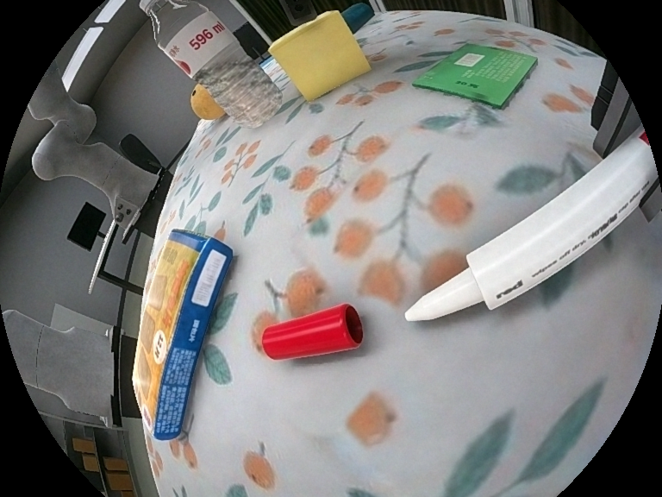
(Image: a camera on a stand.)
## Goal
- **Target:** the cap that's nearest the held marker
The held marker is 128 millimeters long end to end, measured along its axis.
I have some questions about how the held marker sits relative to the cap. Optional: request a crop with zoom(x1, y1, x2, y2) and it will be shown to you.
zoom(310, 220, 520, 430)
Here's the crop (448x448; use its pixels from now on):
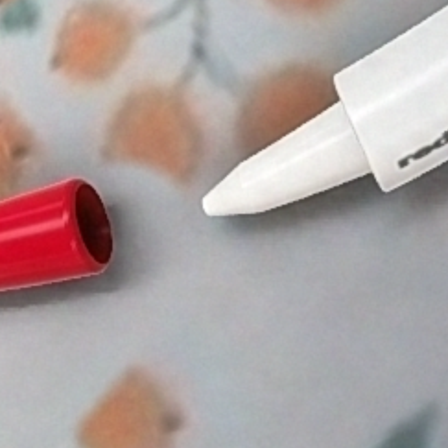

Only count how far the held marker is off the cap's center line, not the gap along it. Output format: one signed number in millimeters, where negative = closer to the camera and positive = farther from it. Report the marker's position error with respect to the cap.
2

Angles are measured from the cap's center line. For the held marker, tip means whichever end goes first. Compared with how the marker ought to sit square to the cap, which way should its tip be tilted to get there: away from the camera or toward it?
Toward it

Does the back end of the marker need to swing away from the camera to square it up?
Yes

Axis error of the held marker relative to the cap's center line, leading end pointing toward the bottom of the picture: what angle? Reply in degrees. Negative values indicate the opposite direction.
+5
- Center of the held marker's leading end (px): (206, 207)
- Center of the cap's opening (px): (94, 223)
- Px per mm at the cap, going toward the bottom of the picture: 6.1
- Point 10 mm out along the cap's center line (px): (152, 206)
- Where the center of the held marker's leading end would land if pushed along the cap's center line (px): (102, 237)
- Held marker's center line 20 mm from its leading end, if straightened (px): (328, 163)
